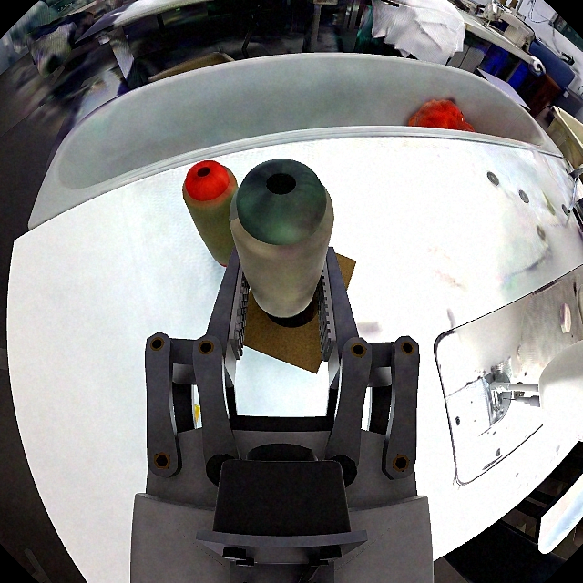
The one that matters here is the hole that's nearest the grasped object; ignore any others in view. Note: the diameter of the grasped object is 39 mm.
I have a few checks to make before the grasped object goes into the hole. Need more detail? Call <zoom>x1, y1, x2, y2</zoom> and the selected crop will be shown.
<zoom>150, 100, 400, 350</zoom>
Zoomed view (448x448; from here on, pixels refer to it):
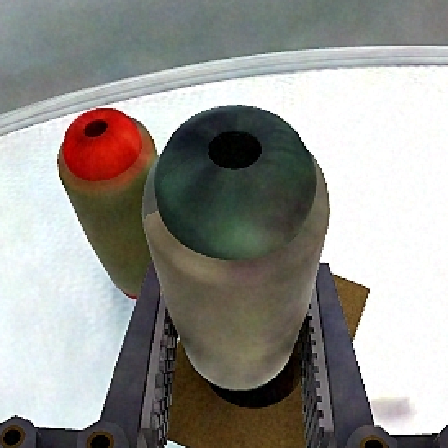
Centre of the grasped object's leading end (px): (239, 341)
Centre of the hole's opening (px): (253, 355)
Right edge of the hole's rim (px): (306, 355)
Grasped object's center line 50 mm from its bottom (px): (237, 295)
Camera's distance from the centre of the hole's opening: 18.2 cm

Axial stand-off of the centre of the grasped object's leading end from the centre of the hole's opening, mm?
Hard to tell when looking along the axis: probably 0 to 9 mm. A side view would settle it.
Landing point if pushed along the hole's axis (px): (238, 345)
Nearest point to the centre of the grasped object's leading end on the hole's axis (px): (254, 351)

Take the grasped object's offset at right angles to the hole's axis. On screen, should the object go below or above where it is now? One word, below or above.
below

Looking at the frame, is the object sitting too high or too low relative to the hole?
Too high

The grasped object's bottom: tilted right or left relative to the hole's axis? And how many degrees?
Right, 1.5 degrees

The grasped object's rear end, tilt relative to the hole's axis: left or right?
Left
